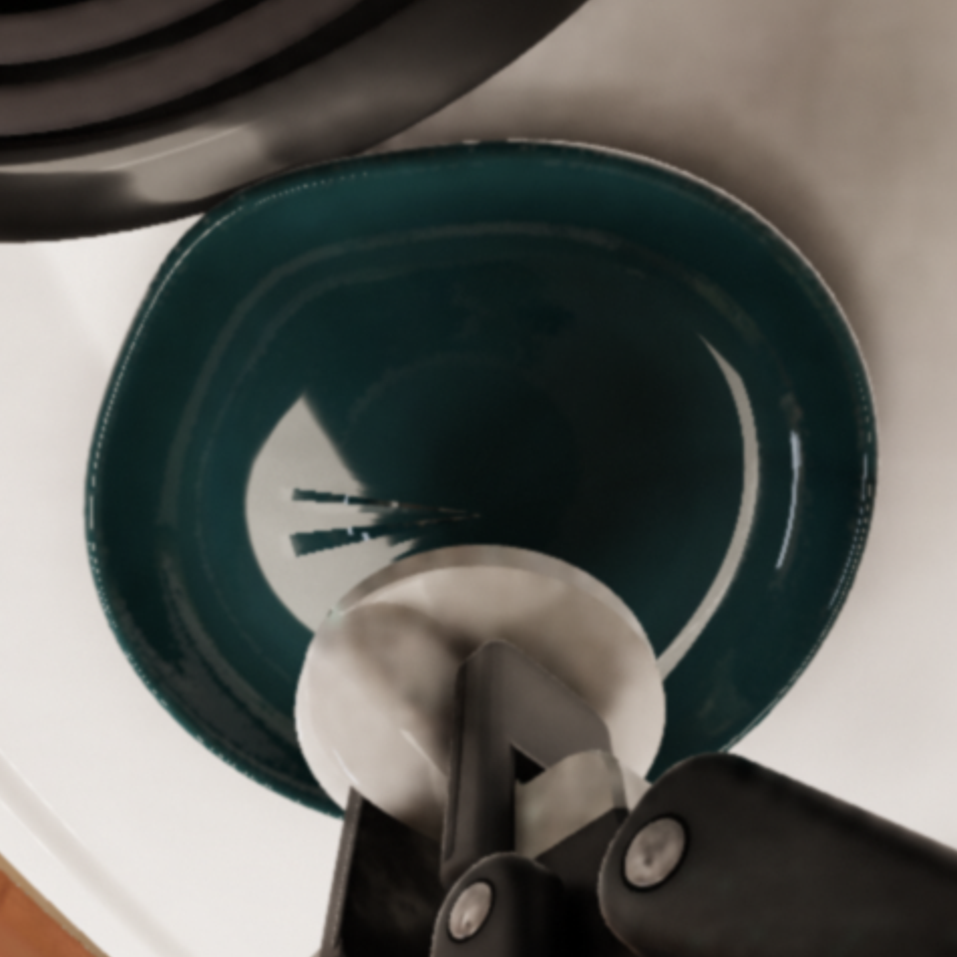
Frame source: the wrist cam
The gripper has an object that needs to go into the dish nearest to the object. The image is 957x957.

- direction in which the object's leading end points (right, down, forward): [-0.03, -0.60, 0.80]
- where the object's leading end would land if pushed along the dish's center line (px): [473, 623]
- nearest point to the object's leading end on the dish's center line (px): [499, 633]
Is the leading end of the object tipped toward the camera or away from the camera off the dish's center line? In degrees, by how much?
1° away
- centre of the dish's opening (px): [490, 556]
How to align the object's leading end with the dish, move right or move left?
right
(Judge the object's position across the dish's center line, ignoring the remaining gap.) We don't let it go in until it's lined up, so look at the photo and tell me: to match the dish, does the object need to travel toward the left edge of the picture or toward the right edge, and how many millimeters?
Toward the right edge, 3.7 mm
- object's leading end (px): [480, 706]
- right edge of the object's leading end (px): [658, 692]
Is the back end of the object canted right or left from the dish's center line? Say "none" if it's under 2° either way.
left
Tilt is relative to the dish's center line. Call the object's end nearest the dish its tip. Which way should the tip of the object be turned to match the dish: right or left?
Left
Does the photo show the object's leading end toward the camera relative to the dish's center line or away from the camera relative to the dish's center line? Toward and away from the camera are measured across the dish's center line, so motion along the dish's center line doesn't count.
away
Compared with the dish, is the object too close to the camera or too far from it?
Too far
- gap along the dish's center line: 0.0212 m
